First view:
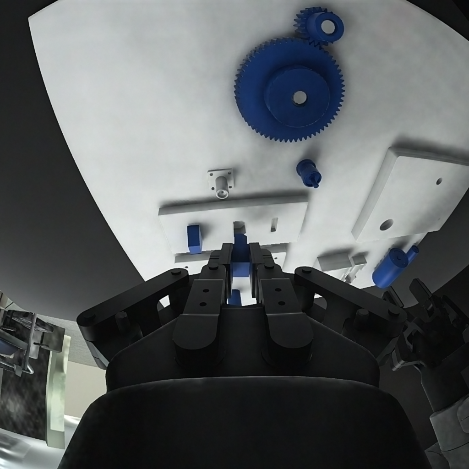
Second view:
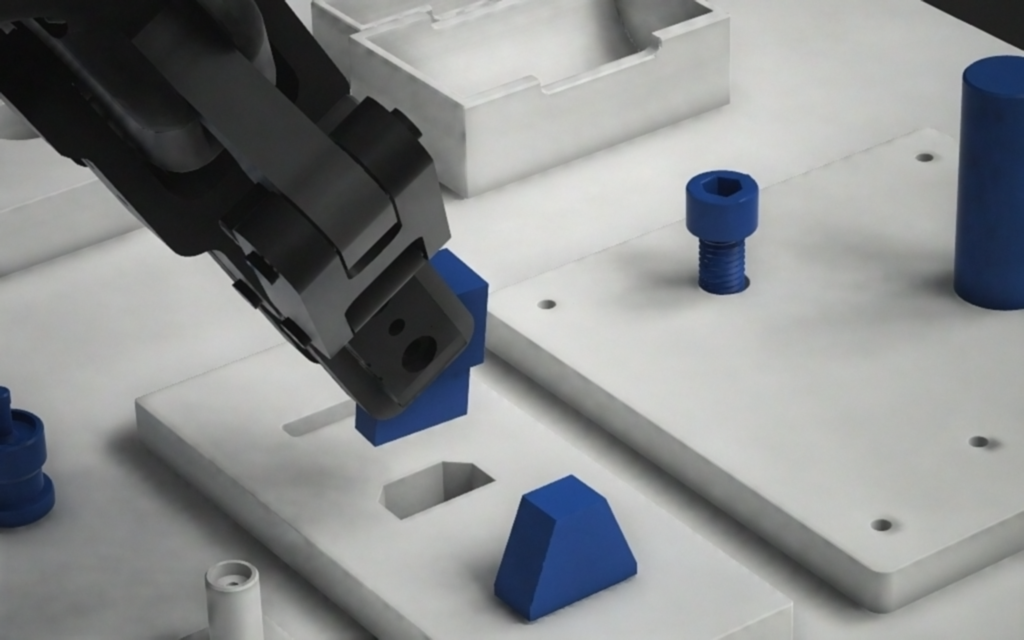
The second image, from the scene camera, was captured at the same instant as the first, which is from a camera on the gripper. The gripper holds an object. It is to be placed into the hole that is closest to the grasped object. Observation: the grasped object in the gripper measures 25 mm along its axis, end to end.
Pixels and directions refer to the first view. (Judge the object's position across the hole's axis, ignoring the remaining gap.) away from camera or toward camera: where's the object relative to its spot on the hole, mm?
toward camera, 5.2 mm

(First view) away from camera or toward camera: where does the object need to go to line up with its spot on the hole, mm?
away from camera, 5.2 mm

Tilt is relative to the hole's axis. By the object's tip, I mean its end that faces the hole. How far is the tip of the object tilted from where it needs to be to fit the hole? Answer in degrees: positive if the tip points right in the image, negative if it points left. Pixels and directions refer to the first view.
+6°

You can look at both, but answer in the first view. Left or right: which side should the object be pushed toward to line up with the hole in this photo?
right
